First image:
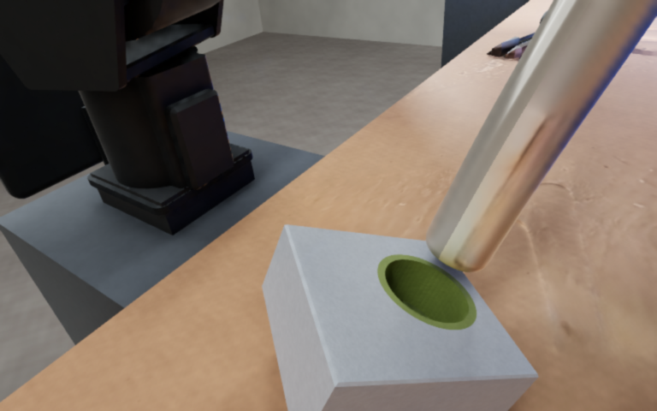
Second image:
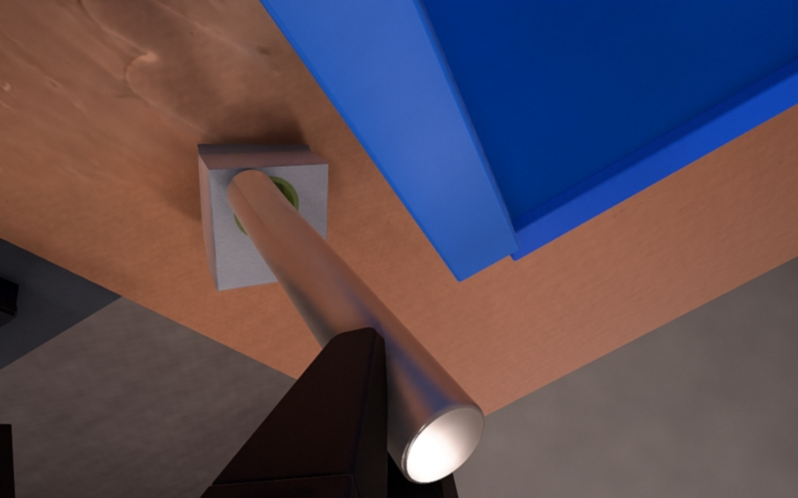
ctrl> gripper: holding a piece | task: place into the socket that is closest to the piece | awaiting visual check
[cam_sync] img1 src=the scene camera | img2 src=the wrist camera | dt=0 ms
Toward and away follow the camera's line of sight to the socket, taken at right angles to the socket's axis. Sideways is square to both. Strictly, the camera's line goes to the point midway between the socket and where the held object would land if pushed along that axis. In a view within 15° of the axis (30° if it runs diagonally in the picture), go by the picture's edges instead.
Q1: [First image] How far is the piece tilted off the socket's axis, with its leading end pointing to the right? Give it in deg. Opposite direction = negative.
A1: 0
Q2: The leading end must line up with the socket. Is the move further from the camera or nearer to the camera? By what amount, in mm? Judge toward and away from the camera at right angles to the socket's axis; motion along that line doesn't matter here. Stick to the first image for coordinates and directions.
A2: Nearer, 13.5 mm
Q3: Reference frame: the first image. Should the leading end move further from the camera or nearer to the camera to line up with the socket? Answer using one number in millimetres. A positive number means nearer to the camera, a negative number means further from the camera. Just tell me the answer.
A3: +13.5
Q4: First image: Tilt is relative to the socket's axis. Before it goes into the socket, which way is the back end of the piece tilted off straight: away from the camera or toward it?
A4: The back end is tilted 3° toward the camera.
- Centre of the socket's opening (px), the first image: (426, 289)
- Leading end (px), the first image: (453, 252)
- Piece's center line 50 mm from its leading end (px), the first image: (554, 89)
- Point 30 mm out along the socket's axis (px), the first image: (483, 197)
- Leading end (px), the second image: (249, 190)
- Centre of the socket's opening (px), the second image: (267, 208)
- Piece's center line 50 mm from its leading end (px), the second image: (289, 242)
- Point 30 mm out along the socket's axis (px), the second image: (287, 234)
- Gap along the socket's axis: 6.6 mm
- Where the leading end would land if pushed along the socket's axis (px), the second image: (245, 186)
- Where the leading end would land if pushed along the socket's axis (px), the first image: (442, 269)
